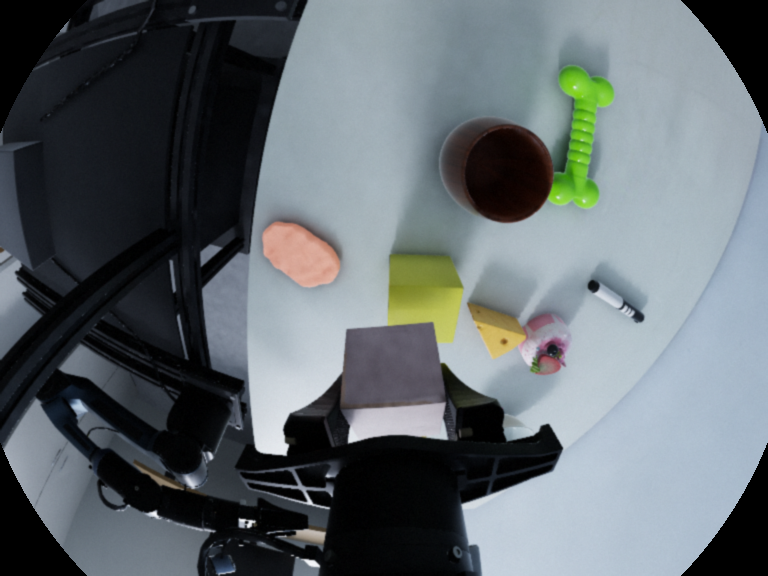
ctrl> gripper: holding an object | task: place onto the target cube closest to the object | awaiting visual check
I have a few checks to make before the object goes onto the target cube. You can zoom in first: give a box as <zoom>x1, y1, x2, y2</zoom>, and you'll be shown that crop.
<zoom>200, 230, 470, 500</zoom>
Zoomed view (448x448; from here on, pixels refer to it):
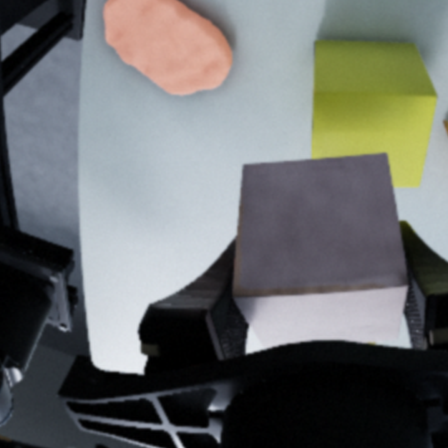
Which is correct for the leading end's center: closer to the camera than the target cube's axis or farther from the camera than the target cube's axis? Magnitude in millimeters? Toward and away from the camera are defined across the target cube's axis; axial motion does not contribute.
4 mm farther
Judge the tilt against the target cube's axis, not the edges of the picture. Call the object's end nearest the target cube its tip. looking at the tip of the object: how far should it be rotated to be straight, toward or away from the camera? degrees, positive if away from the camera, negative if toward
+11°
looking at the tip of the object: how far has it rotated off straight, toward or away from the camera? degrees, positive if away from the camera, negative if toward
-11°
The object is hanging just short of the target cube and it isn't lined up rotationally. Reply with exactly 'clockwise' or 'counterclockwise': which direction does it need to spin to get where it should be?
clockwise
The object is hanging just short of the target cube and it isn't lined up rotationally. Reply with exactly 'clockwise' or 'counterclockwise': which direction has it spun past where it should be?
counterclockwise
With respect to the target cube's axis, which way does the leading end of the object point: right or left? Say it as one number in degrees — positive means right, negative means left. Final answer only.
-1
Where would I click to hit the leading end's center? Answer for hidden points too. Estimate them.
(320, 199)
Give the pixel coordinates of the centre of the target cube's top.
(371, 144)
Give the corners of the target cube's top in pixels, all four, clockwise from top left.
(313, 91), (439, 94), (420, 188), (310, 187)
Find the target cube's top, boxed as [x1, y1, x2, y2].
[310, 91, 439, 188]
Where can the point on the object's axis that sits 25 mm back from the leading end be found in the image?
(322, 247)
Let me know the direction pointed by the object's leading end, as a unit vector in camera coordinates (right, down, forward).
[-0.02, -0.67, 0.74]
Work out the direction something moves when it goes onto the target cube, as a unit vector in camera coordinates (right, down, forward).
[0.02, -0.51, 0.86]
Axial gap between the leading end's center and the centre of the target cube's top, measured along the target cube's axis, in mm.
33 mm
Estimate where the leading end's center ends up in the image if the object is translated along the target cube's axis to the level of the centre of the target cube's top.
(319, 155)
